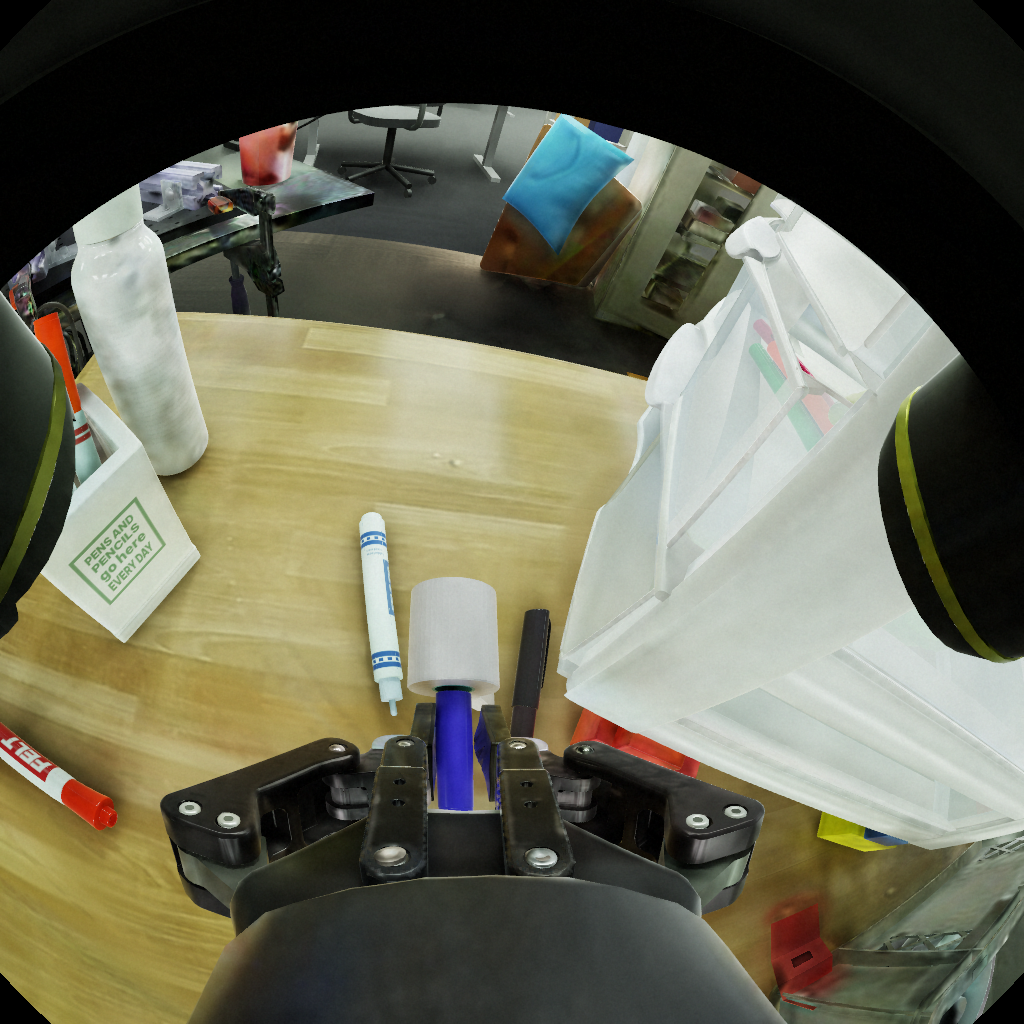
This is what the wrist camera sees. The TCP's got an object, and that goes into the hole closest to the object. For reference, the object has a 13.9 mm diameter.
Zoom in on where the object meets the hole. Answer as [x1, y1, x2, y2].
[360, 680, 530, 850]
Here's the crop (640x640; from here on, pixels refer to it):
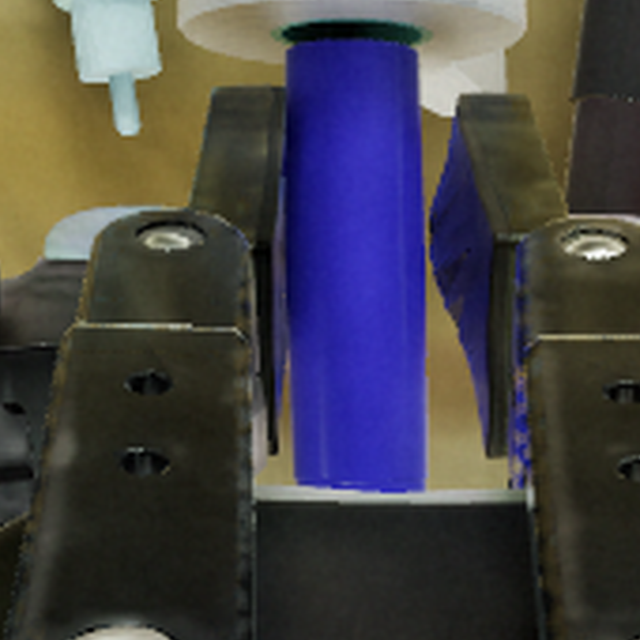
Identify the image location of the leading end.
(351, 51)
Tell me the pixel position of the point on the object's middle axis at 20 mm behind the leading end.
(354, 243)
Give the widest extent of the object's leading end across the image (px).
135
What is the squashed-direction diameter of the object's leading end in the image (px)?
27
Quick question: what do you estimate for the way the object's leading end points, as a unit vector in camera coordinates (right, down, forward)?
[-0.05, -0.83, 0.55]
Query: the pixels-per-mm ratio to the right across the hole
9.6
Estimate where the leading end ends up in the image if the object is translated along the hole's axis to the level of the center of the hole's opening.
(351, 29)
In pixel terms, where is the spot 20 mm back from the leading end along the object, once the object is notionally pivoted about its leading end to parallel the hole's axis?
(354, 243)
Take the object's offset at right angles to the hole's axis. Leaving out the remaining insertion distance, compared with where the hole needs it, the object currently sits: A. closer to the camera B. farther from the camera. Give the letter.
A
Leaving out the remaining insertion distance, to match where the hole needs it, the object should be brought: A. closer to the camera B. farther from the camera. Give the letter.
B
